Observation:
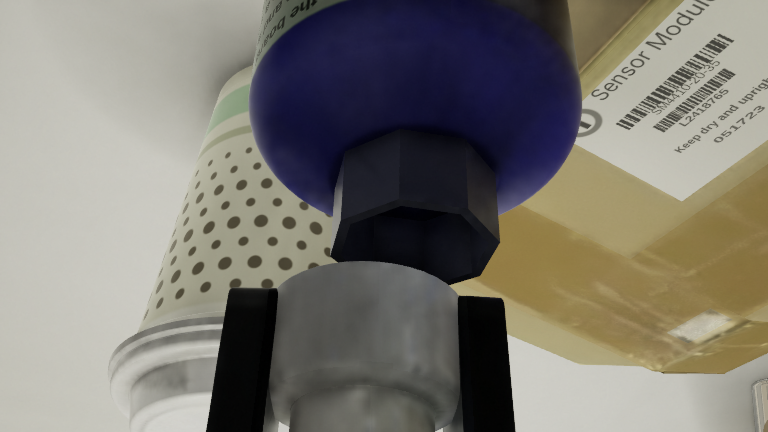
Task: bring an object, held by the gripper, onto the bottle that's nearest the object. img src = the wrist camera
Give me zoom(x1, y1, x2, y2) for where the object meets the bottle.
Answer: zoom(180, 2, 610, 432)
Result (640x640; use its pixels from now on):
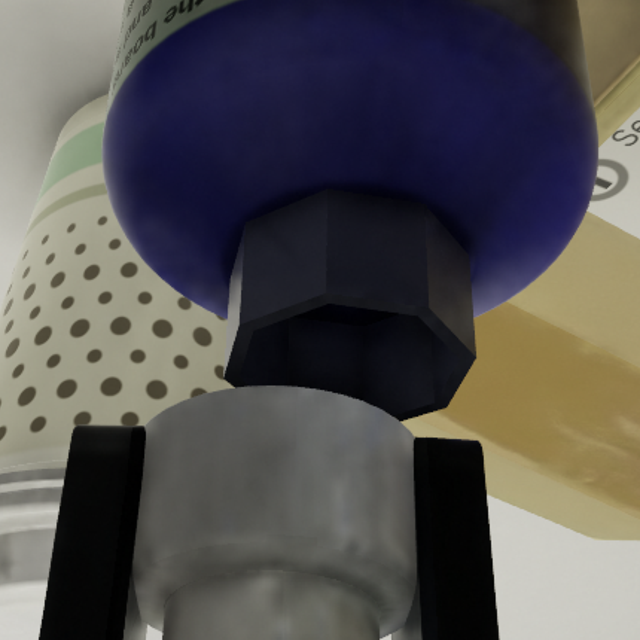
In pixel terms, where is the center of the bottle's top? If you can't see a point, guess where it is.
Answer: (348, 368)
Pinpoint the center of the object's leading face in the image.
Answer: (277, 460)
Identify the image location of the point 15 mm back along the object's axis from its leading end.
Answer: (272, 602)
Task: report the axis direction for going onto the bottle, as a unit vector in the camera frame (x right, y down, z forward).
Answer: [0.02, -0.82, 0.58]
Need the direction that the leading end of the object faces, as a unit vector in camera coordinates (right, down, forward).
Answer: [0.02, -0.81, 0.58]
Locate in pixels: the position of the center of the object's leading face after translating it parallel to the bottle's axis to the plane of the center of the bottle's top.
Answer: (278, 436)
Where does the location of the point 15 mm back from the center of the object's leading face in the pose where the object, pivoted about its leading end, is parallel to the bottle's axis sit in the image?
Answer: (272, 603)
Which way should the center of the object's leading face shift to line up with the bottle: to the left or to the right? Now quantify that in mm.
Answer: right, 7 mm
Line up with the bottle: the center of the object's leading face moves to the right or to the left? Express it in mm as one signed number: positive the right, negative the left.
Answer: 7
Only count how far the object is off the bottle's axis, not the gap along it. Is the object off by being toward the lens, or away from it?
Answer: Away from the lens, 13 mm.
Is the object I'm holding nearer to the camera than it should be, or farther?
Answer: It's farther than it should be.
